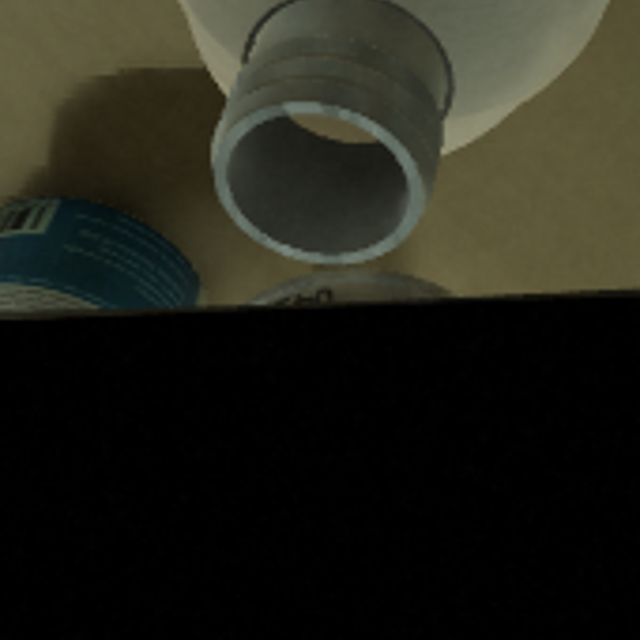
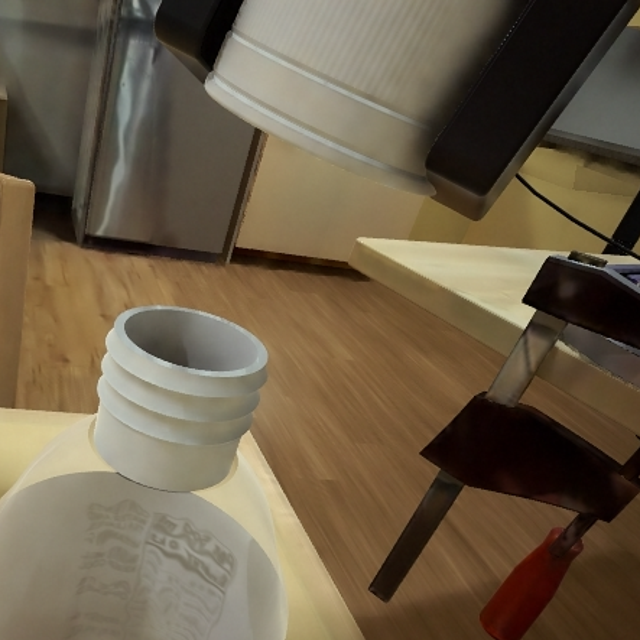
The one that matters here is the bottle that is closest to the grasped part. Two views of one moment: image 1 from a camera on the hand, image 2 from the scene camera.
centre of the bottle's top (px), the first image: (317, 186)
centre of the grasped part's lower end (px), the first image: (353, 383)
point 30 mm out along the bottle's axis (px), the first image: (267, 369)
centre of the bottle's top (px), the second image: (191, 337)
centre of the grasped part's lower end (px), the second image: (319, 137)
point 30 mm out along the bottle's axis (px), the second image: (243, 138)
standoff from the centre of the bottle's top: 3.21 cm
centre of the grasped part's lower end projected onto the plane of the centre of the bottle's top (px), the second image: (248, 358)
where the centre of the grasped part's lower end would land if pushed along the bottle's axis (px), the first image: (398, 183)

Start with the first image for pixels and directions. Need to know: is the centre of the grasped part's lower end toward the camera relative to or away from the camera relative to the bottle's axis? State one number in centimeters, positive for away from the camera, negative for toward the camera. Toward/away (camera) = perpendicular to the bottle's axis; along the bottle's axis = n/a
-0.35

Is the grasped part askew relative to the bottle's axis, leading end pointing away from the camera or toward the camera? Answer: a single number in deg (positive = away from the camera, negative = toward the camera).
+4

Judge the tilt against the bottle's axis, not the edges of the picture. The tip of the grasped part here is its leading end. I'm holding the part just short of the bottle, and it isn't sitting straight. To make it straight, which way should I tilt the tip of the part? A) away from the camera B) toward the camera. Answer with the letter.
B

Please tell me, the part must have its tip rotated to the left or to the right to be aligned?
To the right.

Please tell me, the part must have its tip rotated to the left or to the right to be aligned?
To the right.

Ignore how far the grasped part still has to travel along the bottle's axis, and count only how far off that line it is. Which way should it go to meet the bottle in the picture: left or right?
Left

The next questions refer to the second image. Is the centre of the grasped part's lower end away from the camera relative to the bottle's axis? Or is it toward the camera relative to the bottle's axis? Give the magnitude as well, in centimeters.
toward, 0.22 cm
